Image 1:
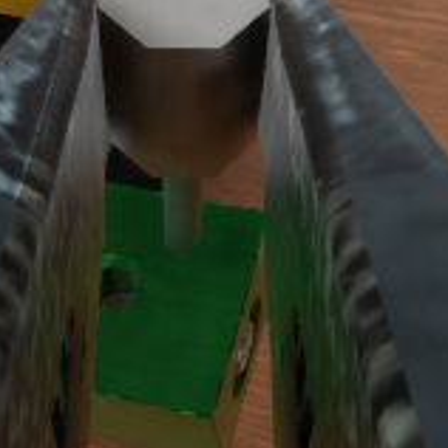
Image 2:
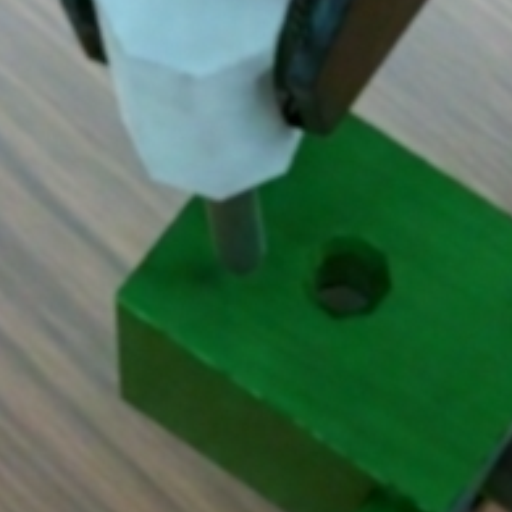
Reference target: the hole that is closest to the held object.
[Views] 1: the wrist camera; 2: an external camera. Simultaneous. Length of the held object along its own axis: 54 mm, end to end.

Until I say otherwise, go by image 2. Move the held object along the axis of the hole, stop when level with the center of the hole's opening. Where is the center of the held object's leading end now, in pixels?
(242, 277)
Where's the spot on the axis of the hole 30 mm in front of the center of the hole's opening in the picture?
(365, 140)
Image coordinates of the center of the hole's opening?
(345, 276)
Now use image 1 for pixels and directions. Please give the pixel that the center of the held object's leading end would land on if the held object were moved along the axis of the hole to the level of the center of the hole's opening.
(184, 257)
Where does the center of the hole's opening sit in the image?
(110, 284)
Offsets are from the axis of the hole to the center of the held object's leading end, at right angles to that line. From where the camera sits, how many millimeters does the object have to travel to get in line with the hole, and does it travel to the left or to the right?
9 mm, to the left
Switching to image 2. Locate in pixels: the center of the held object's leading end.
(243, 268)
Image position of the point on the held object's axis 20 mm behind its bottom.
(227, 177)
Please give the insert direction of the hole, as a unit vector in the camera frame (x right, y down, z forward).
[0.00, 0.38, 0.93]
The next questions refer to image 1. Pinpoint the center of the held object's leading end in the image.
(182, 250)
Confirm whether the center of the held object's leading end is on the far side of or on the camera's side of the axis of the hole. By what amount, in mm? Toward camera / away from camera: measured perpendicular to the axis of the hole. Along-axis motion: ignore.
1 mm to the far side
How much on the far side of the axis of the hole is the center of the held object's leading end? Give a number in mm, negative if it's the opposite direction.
1
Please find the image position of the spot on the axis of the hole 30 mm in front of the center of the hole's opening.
(69, 174)
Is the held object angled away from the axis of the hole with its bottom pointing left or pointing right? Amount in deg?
5 degrees left
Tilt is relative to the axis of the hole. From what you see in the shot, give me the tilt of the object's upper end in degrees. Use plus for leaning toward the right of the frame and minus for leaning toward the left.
5°
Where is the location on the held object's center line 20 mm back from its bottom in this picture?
(183, 174)
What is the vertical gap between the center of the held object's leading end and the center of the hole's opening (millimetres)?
2
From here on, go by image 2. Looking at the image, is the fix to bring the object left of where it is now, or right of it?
The fix is to bring it right.
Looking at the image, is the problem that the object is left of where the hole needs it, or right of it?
It's left of it.
